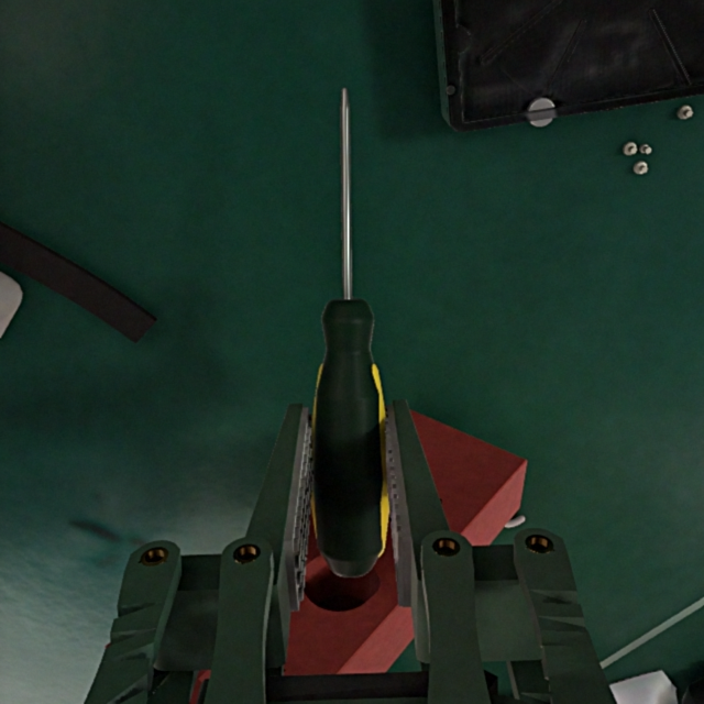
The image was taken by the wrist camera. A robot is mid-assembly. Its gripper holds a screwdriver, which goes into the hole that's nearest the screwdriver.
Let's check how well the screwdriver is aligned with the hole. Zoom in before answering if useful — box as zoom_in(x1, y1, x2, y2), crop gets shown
zoom_in(120, 324, 500, 704)
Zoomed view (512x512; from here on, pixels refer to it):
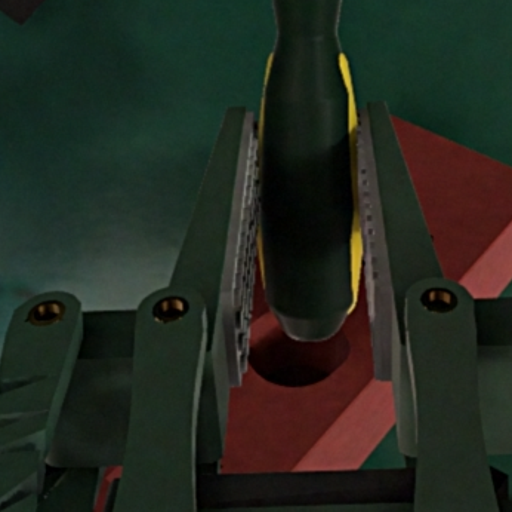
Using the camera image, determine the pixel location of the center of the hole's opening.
[295, 344]
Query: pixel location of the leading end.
[310, 331]
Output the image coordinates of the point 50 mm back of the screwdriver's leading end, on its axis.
[309, 142]
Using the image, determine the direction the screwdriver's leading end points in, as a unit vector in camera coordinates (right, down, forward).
[0.01, 0.98, 0.19]
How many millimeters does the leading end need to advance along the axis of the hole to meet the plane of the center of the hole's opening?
2.4 mm
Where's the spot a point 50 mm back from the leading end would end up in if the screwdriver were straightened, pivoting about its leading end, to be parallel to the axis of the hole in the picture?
[308, 176]
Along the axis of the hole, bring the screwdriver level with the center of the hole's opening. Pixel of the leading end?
[311, 338]
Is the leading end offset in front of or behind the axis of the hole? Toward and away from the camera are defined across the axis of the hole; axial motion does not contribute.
Behind
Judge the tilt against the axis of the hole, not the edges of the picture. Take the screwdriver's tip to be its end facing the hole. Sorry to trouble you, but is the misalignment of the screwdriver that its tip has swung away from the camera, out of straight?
No
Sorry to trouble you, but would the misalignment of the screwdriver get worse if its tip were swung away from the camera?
No
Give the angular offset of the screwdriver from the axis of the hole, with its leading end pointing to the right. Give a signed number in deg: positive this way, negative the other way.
-1
